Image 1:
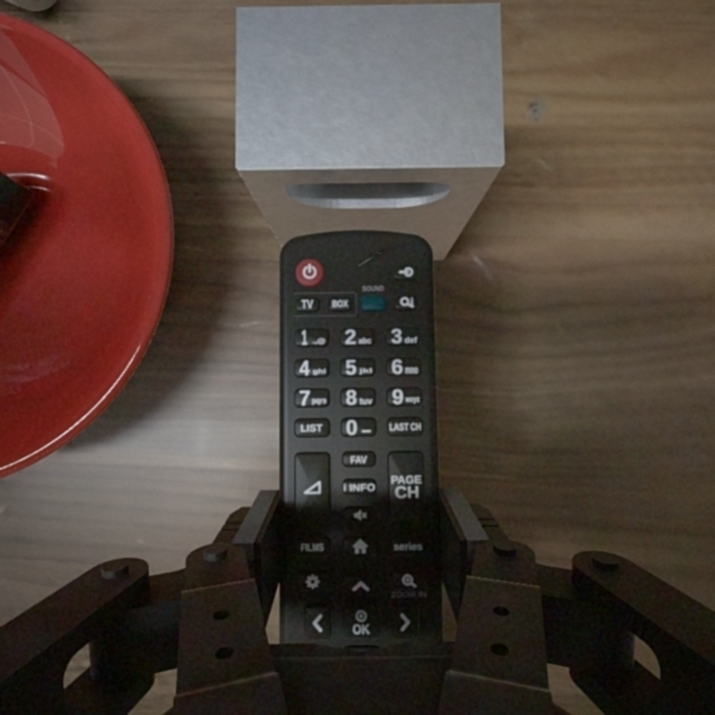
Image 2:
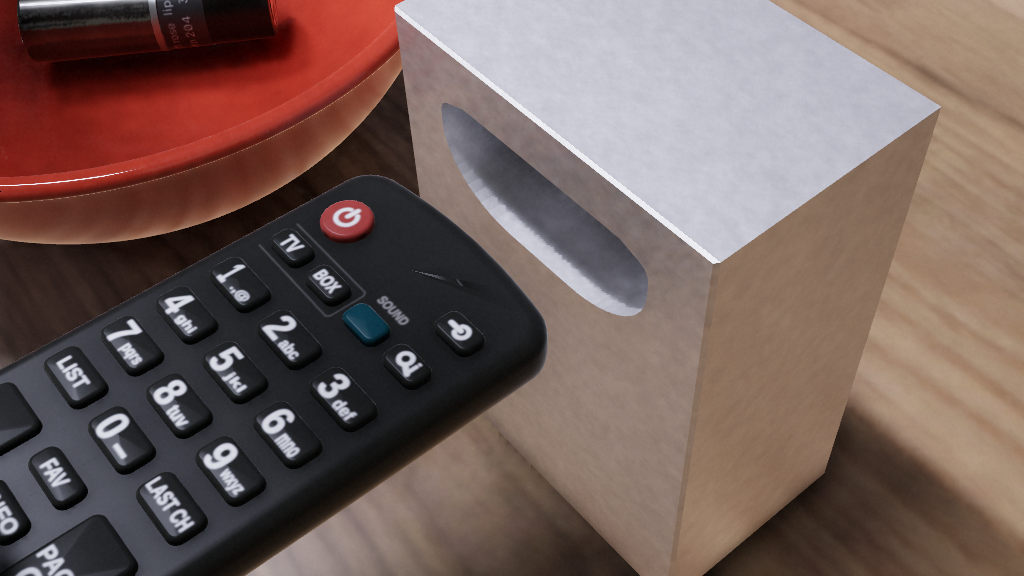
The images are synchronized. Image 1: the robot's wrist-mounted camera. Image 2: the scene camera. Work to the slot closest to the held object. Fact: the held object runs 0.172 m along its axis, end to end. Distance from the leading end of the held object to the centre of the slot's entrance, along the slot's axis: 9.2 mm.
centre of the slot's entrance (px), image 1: [367, 196]
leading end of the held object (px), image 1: [356, 233]
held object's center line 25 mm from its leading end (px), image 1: [357, 317]
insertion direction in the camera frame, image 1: [-0.01, -1.00, 0.06]
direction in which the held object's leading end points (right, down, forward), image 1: [-0.01, -1.00, 0.05]
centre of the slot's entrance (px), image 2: [538, 217]
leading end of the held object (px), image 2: [476, 260]
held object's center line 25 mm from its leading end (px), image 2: [339, 349]
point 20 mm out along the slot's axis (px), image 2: [430, 285]
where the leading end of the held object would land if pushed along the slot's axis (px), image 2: [524, 230]
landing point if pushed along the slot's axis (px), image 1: [355, 203]
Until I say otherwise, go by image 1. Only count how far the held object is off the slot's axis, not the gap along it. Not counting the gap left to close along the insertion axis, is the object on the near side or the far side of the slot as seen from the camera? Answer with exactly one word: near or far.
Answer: far
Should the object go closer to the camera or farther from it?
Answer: Closer
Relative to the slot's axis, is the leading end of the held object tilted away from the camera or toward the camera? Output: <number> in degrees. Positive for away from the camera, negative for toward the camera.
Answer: -1
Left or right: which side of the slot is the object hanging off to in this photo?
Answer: left
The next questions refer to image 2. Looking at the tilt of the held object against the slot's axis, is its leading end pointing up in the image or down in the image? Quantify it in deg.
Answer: 1 degree up
